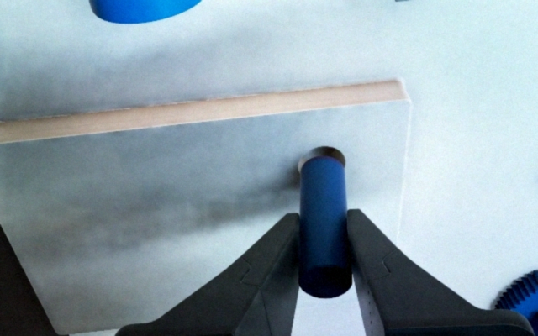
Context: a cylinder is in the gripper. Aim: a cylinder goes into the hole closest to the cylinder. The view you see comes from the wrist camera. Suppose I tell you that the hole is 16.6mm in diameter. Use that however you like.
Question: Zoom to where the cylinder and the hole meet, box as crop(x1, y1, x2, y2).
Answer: crop(240, 100, 430, 290)
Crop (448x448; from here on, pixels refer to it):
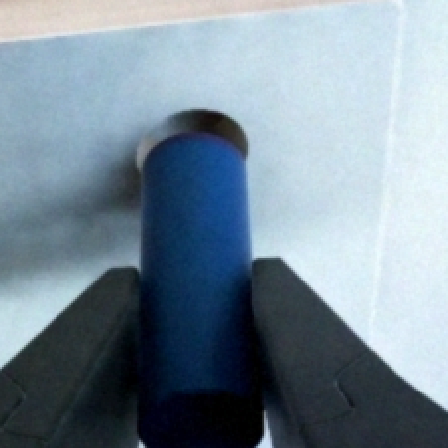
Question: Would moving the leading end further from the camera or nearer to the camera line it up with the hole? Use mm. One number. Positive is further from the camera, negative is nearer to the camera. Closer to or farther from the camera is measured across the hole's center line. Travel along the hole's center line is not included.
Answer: 0
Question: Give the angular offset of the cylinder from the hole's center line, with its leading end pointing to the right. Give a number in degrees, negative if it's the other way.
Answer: +8
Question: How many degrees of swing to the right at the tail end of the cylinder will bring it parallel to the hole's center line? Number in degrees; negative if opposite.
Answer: +8
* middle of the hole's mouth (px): (192,154)
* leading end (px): (193,170)
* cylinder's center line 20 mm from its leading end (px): (196,264)
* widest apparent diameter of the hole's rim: 112 px
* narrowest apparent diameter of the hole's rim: 84 px
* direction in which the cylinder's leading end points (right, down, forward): [0.05, -0.65, 0.75]
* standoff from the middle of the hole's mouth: 3 mm
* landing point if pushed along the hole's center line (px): (190,156)
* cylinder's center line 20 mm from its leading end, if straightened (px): (216,261)
